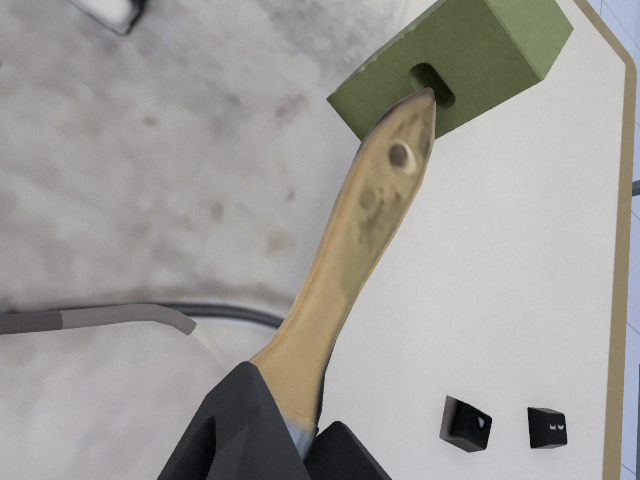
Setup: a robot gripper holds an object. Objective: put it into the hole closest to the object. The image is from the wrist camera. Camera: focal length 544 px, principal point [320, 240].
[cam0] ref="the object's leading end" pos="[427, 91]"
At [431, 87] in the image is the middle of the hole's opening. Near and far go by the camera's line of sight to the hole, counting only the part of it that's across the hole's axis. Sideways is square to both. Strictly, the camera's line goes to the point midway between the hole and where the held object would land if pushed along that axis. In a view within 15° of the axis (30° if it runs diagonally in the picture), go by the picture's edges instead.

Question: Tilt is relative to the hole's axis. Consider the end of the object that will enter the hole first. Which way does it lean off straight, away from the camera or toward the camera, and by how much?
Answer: Toward the camera, 6°

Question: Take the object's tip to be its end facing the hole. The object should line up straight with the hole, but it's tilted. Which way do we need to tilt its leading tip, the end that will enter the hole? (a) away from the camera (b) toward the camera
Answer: a

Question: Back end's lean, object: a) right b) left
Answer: a

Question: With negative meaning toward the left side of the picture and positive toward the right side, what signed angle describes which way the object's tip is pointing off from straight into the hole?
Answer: -10°
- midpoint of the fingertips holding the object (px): [278, 409]
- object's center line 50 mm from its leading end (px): [374, 204]
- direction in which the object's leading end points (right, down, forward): [0.40, -0.78, 0.47]
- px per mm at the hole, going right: 3.0
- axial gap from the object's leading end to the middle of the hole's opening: 3 mm
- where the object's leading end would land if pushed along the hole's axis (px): [431, 86]
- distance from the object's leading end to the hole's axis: 1 mm
